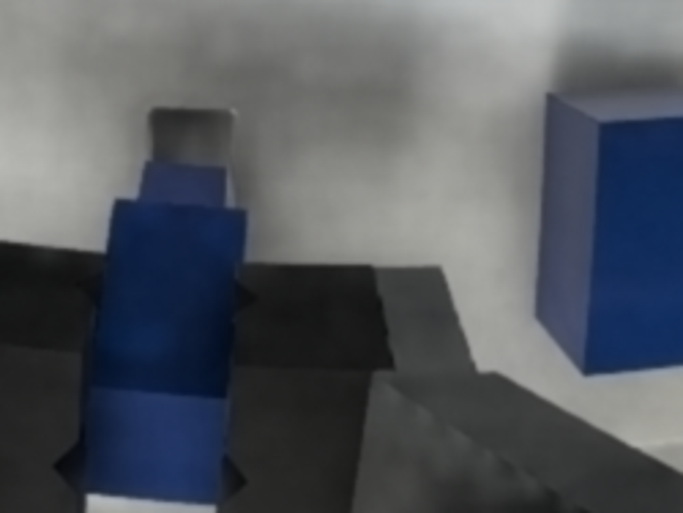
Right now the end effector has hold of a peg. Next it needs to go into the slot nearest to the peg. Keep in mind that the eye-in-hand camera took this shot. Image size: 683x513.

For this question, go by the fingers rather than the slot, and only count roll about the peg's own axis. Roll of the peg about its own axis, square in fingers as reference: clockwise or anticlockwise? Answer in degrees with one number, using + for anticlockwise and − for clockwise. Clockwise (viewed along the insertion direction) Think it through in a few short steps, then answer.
Across its leading end, its midline runs from [137, 256] to [218, 263]
Square in the fingers, that would run from [137, 257] to [218, 262]
So it's rolled about 1° clockwise
=> -1
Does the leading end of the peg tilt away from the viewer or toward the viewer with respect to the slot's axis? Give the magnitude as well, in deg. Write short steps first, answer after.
If it were straight, the peg would be seen about 16° from end-on
It's seen about 31° from end-on
Its back end leans 31 - 16 = 15° away from the viewer, so its leading end points toward the viewer
=> toward, 15°
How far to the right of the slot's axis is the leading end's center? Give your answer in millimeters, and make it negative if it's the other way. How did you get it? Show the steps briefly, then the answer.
Leading end at [178, 260], slot at [189, 216]
Gap along the axis ≈ 5.6 mm
Pushed straight in, it lands at [179, 242]
Its miss has a component of 8.9 px to the left
Scale that way ≈ 11.51 px/mm
Offset = 8.9 / 11.51 = 0.8 mm
=> -0.8
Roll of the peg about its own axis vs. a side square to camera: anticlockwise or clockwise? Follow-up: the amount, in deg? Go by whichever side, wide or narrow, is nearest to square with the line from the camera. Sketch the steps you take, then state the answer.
Across its leading end, its midline runs from [137, 256] to [218, 263]
Square to the camera, that would run from [137, 255] to [218, 264]
So it's rolled about 1° anticlockwise
=> anticlockwise, 1°
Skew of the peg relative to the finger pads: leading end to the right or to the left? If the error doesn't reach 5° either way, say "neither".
neither
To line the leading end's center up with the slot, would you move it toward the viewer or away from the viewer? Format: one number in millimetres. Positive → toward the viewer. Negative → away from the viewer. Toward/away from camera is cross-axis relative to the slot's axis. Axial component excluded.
2.5
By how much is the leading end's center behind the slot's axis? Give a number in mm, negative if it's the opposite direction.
2.5
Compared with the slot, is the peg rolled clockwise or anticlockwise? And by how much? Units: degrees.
clockwise, 4°
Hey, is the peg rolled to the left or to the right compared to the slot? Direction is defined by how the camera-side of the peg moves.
right
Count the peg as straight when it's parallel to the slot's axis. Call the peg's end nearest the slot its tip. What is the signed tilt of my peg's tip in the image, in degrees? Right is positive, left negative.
2°
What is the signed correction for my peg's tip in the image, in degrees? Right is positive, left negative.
-2°
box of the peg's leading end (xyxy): [131, 160, 228, 351]
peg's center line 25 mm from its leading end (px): [154, 447]
